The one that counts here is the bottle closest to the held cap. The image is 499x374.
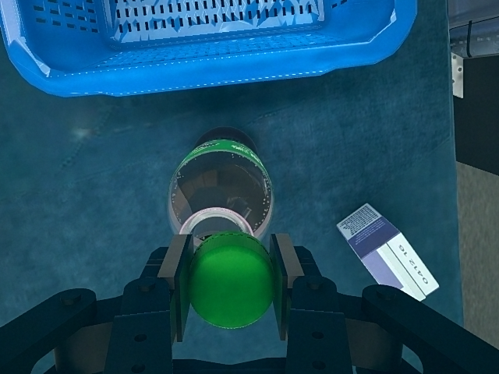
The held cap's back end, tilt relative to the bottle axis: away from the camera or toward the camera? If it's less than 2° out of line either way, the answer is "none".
Toward
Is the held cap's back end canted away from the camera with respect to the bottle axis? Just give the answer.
No
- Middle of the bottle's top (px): [214, 260]
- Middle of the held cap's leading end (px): [231, 270]
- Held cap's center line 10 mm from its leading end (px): [231, 281]
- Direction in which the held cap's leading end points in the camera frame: [-0.05, -0.19, 0.98]
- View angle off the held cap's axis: 22°
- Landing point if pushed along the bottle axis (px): [231, 260]
